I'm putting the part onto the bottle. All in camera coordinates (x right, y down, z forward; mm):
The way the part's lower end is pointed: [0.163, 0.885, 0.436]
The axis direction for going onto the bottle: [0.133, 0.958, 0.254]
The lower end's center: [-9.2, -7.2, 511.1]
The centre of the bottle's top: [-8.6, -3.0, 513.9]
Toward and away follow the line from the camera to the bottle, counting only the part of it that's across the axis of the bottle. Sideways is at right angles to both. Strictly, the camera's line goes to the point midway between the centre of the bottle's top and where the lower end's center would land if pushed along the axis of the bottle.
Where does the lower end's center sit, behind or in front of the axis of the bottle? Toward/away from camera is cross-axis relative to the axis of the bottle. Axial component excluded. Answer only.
in front

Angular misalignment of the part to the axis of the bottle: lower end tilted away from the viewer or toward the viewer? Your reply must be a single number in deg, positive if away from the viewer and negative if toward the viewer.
11

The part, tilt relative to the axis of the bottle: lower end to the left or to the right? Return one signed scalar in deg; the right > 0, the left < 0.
2

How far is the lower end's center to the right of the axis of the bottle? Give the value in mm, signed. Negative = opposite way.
0.0
